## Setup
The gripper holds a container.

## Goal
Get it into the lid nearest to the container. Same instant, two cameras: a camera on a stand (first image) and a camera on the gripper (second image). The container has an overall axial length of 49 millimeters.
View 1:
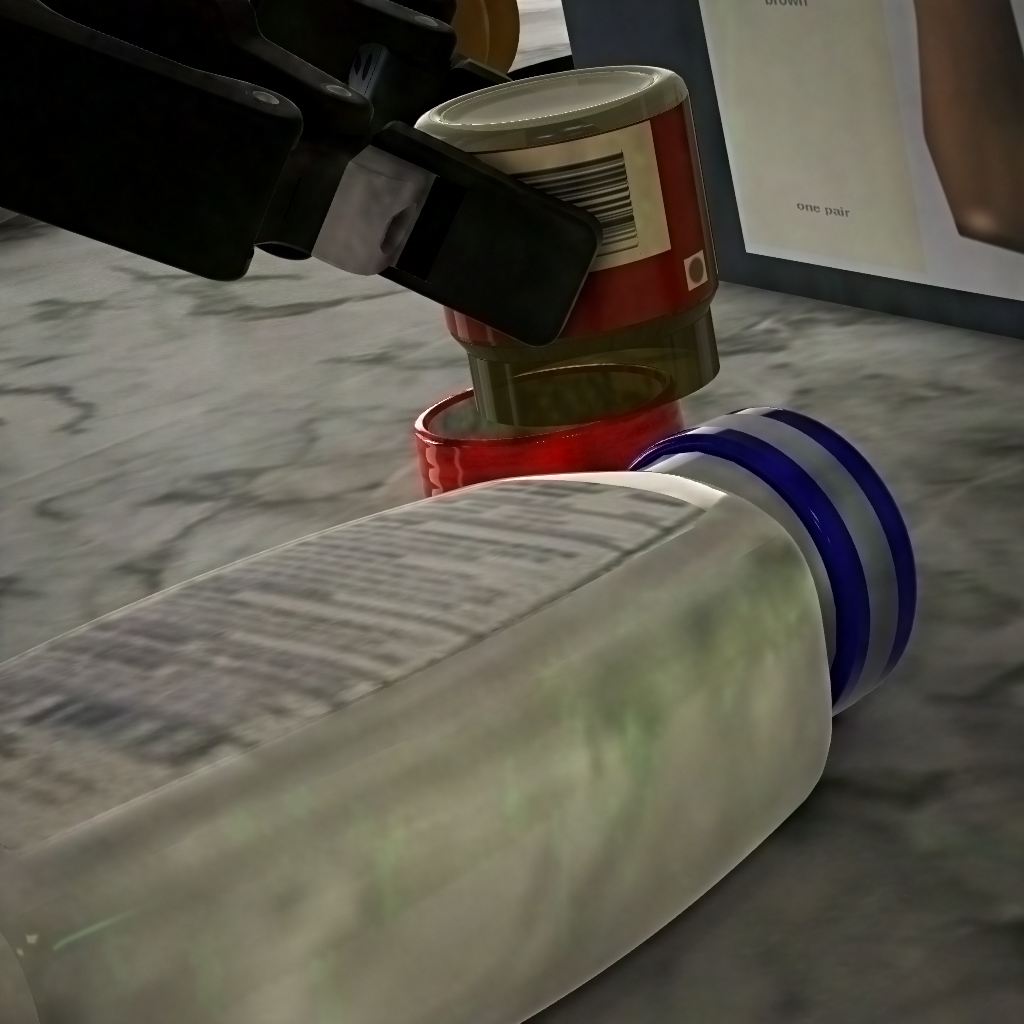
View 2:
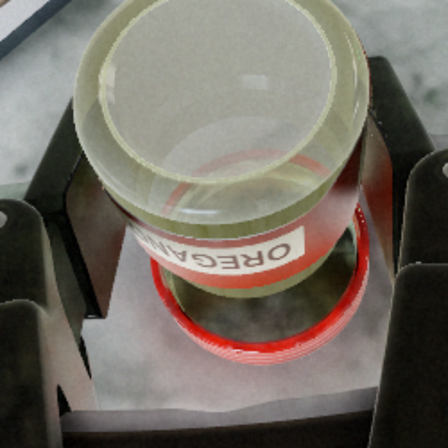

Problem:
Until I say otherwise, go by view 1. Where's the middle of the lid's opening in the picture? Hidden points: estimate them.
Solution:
(544, 401)
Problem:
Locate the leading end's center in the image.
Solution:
(598, 386)
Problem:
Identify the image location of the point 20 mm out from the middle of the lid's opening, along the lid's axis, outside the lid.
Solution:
(522, 283)
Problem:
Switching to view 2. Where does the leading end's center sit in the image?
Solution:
(246, 202)
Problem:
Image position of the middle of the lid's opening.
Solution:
(257, 244)
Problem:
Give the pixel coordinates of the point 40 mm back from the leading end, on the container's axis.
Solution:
(221, 102)
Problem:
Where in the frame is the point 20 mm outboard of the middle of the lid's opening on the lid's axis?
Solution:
(246, 207)
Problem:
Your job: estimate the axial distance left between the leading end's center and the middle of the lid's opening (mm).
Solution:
1 mm
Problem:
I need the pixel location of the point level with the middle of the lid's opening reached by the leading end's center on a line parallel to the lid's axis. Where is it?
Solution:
(246, 204)
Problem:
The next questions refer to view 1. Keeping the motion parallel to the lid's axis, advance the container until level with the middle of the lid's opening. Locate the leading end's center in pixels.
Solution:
(599, 392)
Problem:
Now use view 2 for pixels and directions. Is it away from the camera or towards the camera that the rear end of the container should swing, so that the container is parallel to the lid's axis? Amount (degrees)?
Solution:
0°
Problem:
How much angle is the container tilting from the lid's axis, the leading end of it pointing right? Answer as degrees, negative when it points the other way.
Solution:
-1
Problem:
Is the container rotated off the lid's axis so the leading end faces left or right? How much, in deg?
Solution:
Left, 1°
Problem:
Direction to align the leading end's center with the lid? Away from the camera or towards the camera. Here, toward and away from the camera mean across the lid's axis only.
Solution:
Towards
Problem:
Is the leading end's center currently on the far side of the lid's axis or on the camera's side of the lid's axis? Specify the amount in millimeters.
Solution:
Far side, 9 mm
